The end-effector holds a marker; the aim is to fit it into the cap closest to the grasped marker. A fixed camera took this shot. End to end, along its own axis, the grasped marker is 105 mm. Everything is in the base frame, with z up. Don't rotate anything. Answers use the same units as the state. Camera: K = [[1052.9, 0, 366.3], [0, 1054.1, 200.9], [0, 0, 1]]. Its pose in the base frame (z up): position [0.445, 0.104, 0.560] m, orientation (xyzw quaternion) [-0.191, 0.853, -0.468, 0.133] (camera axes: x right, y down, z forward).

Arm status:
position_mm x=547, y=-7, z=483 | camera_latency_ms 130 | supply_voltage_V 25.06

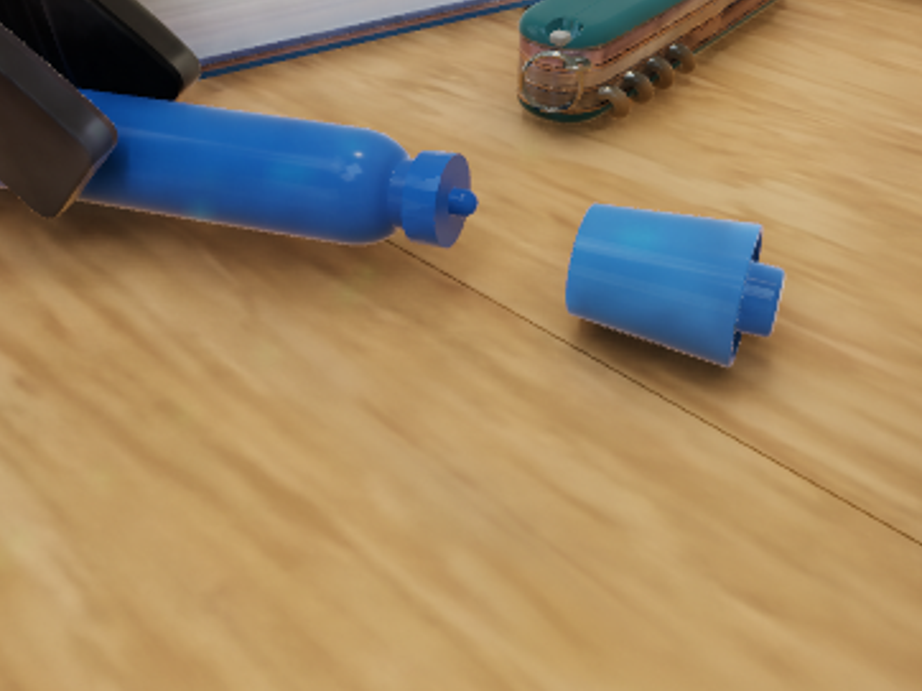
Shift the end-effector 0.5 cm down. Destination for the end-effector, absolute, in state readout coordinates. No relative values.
x=547, y=-7, z=478
